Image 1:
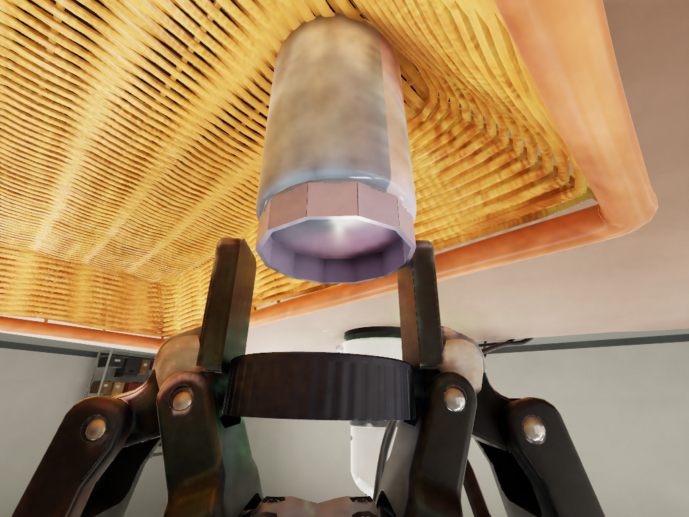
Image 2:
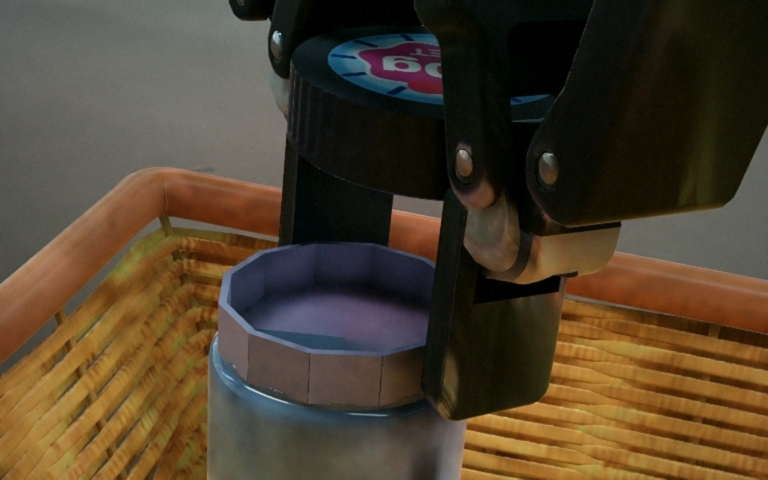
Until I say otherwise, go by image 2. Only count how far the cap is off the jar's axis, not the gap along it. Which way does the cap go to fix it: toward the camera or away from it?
Toward the camera, 5 mm.
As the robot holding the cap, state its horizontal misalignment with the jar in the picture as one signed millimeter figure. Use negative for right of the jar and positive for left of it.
-14 mm
